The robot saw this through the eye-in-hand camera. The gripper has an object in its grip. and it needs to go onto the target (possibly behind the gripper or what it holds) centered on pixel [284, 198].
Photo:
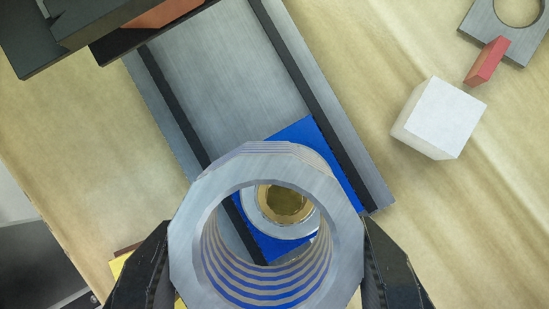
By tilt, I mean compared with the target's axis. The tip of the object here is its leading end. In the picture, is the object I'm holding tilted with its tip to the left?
Yes
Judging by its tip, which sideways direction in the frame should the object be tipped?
Right
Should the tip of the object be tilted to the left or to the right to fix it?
The tip should be tilted to the right.
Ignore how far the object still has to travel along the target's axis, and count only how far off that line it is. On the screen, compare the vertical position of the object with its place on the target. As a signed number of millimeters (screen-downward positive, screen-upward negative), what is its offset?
+5.0 mm
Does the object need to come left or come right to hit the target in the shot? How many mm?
Right, 4.9 mm
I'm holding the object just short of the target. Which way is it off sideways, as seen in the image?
Left.
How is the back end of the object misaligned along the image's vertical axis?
Tilted down
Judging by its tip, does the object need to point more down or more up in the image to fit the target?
down
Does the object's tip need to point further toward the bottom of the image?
Yes
